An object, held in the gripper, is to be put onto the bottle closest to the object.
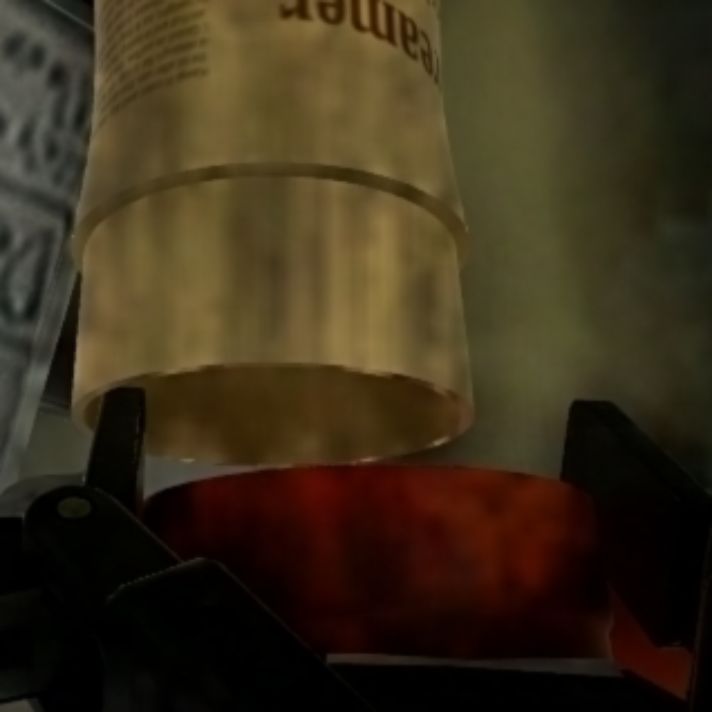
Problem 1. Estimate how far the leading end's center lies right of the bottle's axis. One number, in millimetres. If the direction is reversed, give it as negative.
15
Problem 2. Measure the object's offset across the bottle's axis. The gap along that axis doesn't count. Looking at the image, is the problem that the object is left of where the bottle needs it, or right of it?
It's right of it.
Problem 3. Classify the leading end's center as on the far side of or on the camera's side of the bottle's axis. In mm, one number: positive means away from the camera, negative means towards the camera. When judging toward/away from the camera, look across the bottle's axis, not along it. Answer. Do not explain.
5
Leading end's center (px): (358, 510)
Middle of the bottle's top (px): (268, 425)
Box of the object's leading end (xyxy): [138, 463, 592, 542]
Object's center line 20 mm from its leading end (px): (366, 640)
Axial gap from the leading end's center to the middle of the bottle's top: 13 mm
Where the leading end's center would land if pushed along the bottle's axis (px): (354, 431)
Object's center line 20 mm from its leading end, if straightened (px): (366, 640)
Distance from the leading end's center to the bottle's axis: 16 mm
